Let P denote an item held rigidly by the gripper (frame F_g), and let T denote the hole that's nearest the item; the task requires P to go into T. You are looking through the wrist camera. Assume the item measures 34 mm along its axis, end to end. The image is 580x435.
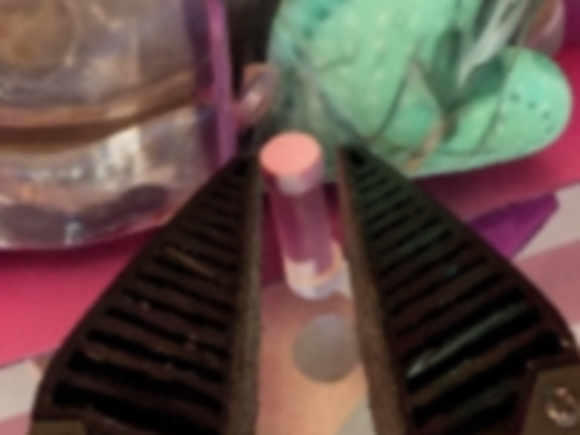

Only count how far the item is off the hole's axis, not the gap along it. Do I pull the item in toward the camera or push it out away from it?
Pull it in toward the camera, 4 mm.
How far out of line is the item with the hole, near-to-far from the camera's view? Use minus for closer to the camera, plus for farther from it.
+4 mm
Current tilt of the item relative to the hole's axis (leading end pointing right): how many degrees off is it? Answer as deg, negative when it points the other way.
-1
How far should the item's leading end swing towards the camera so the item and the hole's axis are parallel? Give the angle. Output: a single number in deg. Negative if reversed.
-1
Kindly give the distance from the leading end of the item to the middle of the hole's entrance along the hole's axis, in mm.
16
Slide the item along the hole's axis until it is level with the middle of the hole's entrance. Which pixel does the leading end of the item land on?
x=324, y=328
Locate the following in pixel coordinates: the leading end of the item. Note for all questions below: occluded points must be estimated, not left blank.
x=316, y=275
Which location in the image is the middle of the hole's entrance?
x=327, y=347
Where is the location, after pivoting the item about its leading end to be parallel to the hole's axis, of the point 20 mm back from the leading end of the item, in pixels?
x=305, y=203
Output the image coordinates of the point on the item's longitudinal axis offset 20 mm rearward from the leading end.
x=305, y=202
